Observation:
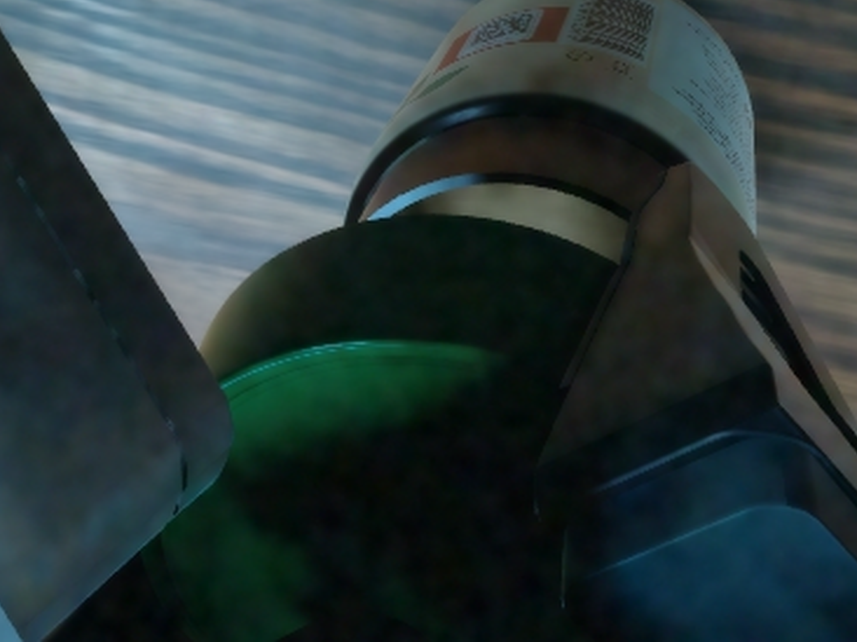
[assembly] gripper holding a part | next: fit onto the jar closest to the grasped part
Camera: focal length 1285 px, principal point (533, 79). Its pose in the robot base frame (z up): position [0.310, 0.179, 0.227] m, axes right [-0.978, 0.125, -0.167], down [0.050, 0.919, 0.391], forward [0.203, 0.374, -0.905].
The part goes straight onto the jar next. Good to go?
Not yet. Swing the part's tail end 5° to the left and 4° nearer to the camera, pivoting on its leading end. Move the part 3.4 mm to the right and 6.4 mm further from the camera. Then guide it straight on.
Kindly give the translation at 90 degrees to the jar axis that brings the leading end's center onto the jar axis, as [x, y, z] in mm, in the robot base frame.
[-0.7, 7.2, 0.0]
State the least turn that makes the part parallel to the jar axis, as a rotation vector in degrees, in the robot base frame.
[6, 3, 0]
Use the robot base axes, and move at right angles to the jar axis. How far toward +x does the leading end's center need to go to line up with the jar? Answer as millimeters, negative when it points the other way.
-0.7
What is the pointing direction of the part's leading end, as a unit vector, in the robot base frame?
[0.05, -0.10, -0.99]
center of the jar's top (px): (517, 355)
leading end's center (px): (462, 440)
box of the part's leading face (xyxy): [193, 213, 741, 626]
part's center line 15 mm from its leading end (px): (442, 538)
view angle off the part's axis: 45°
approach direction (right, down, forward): [0.17, -0.39, 0.91]
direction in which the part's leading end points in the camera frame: [0.11, -0.48, 0.87]
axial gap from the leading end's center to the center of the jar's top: 28.1 mm
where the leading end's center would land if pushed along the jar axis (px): (505, 312)
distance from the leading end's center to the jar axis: 7.3 mm
